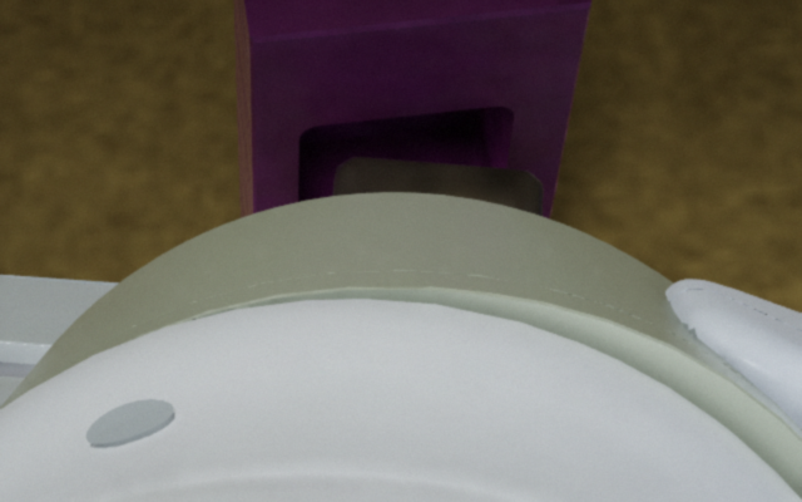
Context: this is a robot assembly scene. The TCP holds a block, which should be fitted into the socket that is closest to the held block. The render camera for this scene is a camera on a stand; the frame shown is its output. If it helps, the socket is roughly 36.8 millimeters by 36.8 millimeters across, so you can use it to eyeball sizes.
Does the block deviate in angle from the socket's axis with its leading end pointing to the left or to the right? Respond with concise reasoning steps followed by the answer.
Leading end at [434, 212]
10 mm back along its center line: [431, 261]
If it were straight, that would be at [444, 262]
The difference has a component of 12.4 px to the left
At about 5.89 px/mm, that's 12.4 / 5.89 = 2.1 mm
Its rear end leans asin(2.1 / 10) = 12° that way, so its leading end points to the right
=> right

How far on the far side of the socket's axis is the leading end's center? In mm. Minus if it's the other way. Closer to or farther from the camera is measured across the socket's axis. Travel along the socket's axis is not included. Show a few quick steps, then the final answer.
Leading end at [434, 212], socket at [403, 175]
Gap along the axis ≈ 9.1 mm
Pushed straight in, it lands at [425, 168]
Its miss has a component of 2.4 px nearer to the camera
Scale that way ≈ 3.03 px/mm
Offset = 2.4 / 3.03 = 0.8 mm
=> -0.8

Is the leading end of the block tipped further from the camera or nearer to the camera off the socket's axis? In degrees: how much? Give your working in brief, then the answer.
Leading end at [434, 212]
10 mm back along its center line: [431, 261]
If it were straight, that would be at [444, 262]
The difference has a component of 1.8 px nearer to the camera
At about 2.9 px/mm, that's 1.8 / 2.9 = 0.6 mm
Its rear end leans asin(0.6 / 10) = 3° that way, so its leading end points further from the camera
=> further, 3°

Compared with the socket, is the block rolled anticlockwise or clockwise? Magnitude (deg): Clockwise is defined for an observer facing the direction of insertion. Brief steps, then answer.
Across its leading end, its midline runs from [336, 205] to [531, 220]
Matched to the socket, that would run from [336, 205] to [532, 220]
So it's rolled about 1° clockwise
=> clockwise, 1°

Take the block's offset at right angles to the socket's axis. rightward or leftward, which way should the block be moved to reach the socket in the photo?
leftward

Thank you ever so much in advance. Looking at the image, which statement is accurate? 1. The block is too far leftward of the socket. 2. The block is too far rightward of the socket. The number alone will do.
2

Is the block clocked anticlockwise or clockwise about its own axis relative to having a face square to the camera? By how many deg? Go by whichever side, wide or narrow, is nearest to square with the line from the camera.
clockwise, 2°

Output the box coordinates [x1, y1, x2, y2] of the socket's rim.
[298, 104, 516, 241]

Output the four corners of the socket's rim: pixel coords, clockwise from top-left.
[299, 127], [516, 104], [498, 218], [298, 241]
